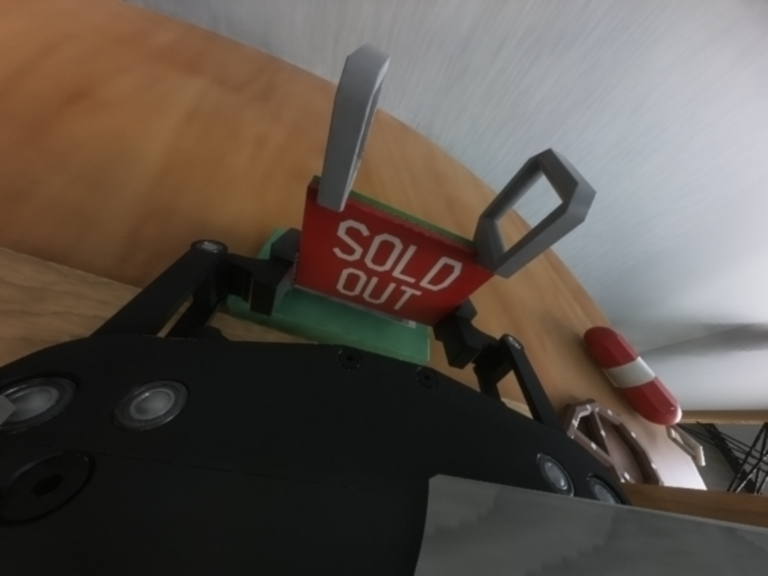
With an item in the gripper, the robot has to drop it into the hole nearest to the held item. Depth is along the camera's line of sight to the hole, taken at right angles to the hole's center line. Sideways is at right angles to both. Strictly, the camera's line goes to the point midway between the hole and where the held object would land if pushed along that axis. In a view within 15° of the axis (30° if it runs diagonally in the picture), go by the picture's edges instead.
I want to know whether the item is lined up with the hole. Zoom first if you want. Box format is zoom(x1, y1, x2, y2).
zoom(140, 0, 520, 380)
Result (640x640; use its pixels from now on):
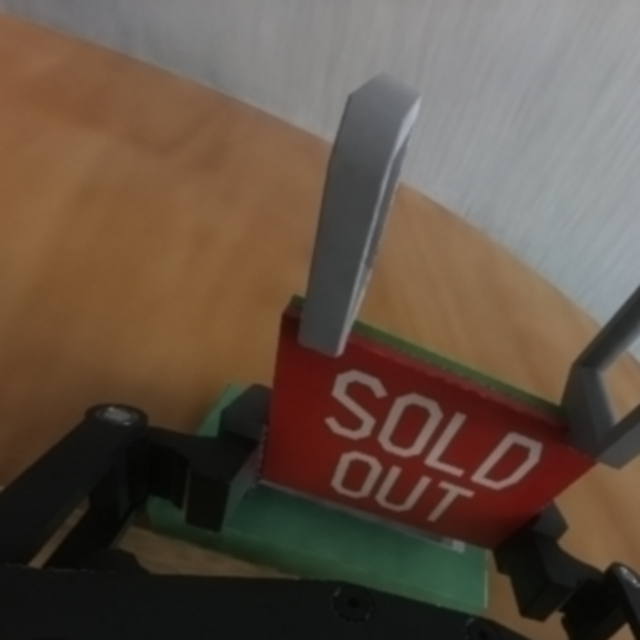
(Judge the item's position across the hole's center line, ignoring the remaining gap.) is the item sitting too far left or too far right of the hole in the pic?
too far right
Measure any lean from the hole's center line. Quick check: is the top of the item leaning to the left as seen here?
Yes.
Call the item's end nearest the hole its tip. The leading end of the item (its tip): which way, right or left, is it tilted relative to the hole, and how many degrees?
Right, 2°
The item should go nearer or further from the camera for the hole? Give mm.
Further, 2 mm.
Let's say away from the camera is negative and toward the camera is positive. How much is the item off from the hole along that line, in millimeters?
+2 mm
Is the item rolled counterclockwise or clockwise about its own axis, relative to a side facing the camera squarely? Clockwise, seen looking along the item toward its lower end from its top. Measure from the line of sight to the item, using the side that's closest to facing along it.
counterclockwise
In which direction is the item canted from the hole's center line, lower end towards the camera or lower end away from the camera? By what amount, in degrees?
0°
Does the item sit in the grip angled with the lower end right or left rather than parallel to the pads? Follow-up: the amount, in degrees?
1° left
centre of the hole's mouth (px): x=354, y=503
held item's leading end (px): x=385, y=507
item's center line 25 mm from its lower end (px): x=425, y=443
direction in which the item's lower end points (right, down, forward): [-0.36, 0.55, 0.75]
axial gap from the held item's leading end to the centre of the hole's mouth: 0.8 cm
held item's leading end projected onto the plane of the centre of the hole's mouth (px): x=374, y=523
